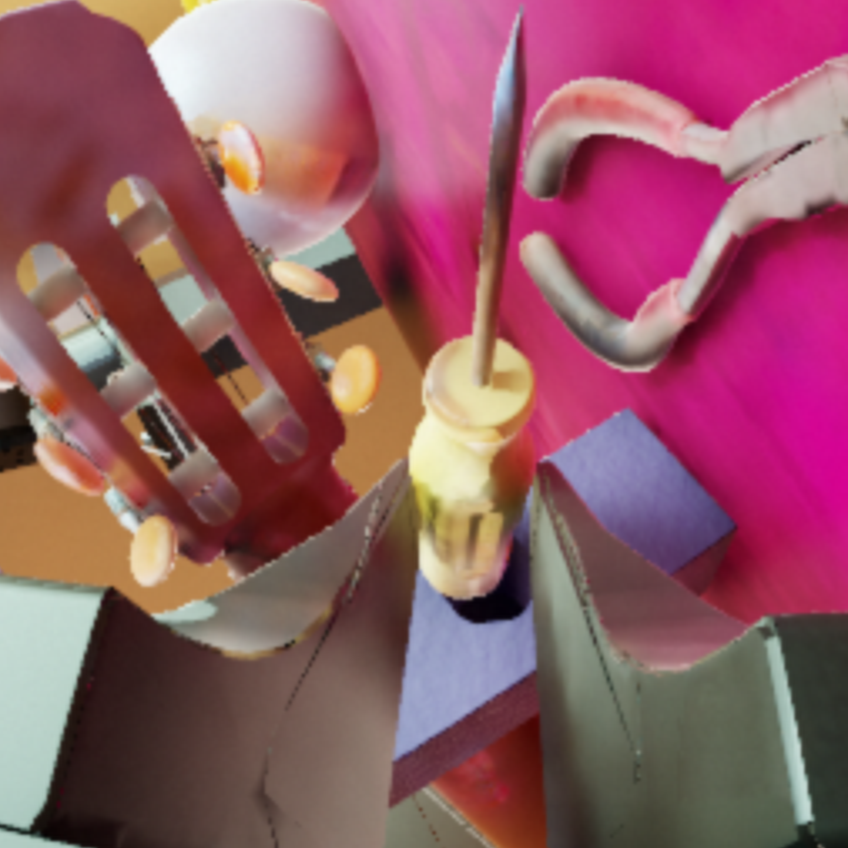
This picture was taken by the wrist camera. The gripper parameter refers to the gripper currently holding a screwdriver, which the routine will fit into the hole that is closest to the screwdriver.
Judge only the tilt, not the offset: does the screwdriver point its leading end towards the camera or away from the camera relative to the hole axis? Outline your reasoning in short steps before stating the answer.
Leading end at (463, 561)
50 mm back along its center line: (474, 439)
If it were straight, that would be at (447, 428)
The difference has a component of 12.8 px towards the camera
At about 5.55 px/mm, that's 12.8 / 5.55 = 2.3 mm
Its tail end leans asin(2.3 / 50) = 3° that way, so its leading end points away from the camera
=> away
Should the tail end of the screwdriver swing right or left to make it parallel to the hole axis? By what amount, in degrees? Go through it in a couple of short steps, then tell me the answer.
Leading end at (463, 561)
50 mm back along its center line: (474, 439)
If it were straight, that would be at (447, 428)
The difference has a component of 26.8 px right
At about 6.57 px/mm, that's 26.8 / 6.57 = 4.1 mm
Its tail end leans asin(4.1 / 50) = 5° that way, so its leading end points left
=> left, 5°
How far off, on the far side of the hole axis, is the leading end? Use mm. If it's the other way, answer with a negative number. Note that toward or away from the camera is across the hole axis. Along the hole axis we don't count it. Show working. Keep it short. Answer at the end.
Leading end at (463, 561), hole at (488, 577)
Gap along the axis ≈ 1.7 mm
Pushed straight in, it lands at (463, 564)
Its miss has a component of 15.1 px away from the camera
Scale that way ≈ 4.49 px/mm
Offset = 15.1 / 4.49 = 3.4 mm
=> 3.4
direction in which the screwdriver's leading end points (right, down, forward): [-0.09, 0.54, 0.83]
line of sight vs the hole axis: 23°
